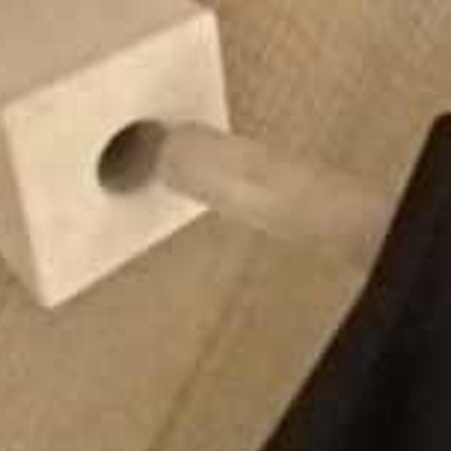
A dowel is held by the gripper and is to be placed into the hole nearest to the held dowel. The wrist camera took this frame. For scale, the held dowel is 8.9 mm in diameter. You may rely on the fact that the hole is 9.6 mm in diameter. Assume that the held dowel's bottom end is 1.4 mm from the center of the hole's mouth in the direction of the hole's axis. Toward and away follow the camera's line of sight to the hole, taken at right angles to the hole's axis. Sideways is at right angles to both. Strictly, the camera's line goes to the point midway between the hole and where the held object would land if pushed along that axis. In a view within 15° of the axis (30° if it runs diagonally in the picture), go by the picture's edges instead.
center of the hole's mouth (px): (136, 159)
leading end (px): (182, 155)
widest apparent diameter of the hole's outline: 89 px
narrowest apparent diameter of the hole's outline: 58 px
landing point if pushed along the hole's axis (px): (176, 150)

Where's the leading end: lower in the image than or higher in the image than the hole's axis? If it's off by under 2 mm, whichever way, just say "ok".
higher

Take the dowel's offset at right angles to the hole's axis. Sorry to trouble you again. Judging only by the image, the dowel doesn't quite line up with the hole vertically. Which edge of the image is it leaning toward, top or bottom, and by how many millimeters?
Top, 3.9 mm

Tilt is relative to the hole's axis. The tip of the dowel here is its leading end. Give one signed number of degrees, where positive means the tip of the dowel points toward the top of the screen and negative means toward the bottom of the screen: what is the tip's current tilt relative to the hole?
-13

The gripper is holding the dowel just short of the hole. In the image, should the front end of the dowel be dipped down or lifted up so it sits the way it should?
up

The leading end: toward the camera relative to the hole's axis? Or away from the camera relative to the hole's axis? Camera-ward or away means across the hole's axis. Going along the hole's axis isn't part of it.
away

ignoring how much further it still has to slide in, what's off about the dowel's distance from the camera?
it's too far
